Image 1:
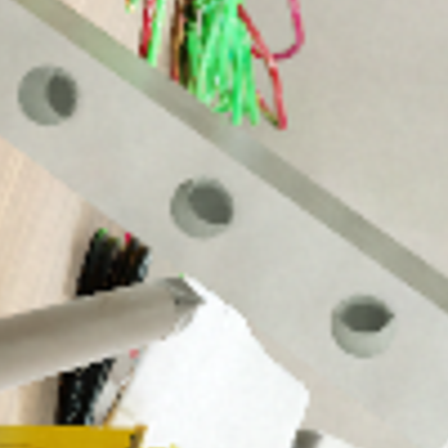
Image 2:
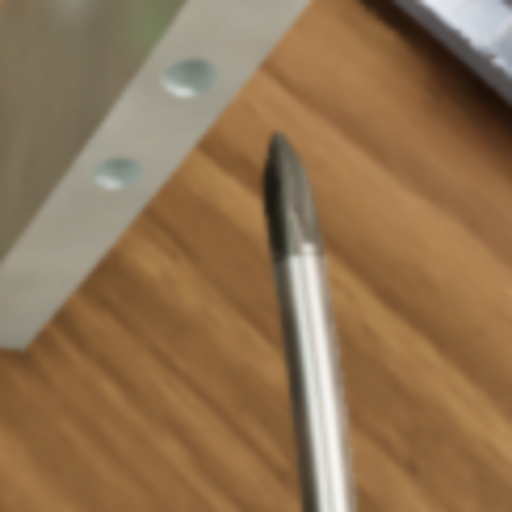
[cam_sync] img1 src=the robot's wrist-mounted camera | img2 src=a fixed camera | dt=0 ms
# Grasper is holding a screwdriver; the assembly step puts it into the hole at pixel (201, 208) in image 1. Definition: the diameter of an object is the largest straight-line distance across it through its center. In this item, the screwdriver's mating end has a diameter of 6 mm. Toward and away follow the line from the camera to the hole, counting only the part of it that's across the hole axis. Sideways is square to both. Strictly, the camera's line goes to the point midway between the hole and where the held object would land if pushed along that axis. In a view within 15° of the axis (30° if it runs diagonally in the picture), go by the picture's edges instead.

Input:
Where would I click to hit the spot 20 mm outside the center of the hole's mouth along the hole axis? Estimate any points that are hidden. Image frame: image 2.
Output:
[215, 224]
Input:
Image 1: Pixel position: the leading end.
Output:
[198, 299]
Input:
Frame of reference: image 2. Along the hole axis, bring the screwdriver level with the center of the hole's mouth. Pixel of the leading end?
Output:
[261, 61]
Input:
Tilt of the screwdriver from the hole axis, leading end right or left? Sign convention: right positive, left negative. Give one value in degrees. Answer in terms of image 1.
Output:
13
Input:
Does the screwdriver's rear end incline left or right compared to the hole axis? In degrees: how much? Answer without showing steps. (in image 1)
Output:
13° left
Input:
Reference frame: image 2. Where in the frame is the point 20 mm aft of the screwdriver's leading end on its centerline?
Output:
[304, 307]
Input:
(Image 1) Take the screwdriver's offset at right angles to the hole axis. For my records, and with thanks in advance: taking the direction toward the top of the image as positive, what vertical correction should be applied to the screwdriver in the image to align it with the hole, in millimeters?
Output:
+8.8 mm
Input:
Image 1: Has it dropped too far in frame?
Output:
Yes
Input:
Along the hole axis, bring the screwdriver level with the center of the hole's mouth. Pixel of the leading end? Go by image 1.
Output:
[207, 288]
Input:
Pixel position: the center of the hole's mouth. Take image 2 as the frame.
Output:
[190, 77]
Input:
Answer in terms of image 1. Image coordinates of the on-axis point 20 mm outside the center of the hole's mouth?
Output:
[183, 223]
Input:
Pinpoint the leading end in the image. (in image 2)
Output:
[277, 133]
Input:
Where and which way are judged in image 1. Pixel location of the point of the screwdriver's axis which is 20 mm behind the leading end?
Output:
[131, 317]
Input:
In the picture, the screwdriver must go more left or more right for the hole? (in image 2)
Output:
More left
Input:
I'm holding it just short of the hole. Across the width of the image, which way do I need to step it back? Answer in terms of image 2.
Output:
To the left.
